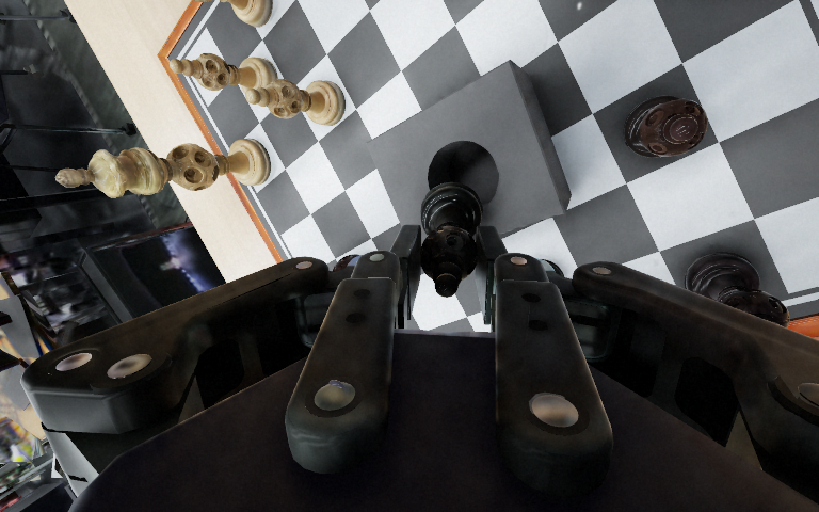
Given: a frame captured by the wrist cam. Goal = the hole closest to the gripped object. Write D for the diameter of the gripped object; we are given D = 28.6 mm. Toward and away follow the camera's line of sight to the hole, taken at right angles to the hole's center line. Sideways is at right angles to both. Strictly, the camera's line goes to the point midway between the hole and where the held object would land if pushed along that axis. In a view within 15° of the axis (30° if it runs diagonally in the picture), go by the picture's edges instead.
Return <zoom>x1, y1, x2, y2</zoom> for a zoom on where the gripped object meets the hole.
<zoom>310, 60, 580, 330</zoom>
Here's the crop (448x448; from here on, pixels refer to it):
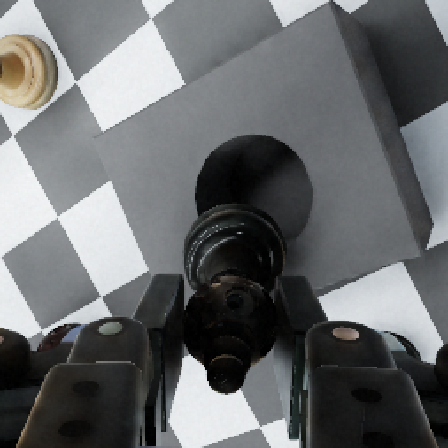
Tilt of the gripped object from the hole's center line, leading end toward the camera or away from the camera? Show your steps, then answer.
Leading end at (234, 252)
50 mm back along its center line: (231, 337)
If it were straight, that would be at (156, 298)
The difference has a component of 43.3 px toward the camera
At about 4.16 px/mm, that's 43.3 / 4.16 = 10.4 mm
Its back end leans asin(10.4 / 50) = 12° that way, so its leading end points away from the camera
Final answer: away
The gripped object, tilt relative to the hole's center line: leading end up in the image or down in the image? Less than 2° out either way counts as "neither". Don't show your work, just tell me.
up
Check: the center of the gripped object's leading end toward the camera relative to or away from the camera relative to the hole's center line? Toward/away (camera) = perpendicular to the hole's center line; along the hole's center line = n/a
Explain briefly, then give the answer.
Leading end at (234, 252), hole at (251, 198)
Gap along the axis ≈ 7.3 mm
Pushed straight in, it lands at (242, 247)
Its miss has a component of 29.0 px away from the camera
Scale that way ≈ 3.31 px/mm
Offset = 29.0 / 3.31 = 8.8 mm
Final answer: away
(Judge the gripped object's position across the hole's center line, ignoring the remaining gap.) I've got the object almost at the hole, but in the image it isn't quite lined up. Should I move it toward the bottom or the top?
top
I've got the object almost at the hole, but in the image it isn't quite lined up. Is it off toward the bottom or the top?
bottom
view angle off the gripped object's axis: 21°
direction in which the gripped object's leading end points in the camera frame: [0.11, -0.47, 0.88]
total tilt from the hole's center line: 21°
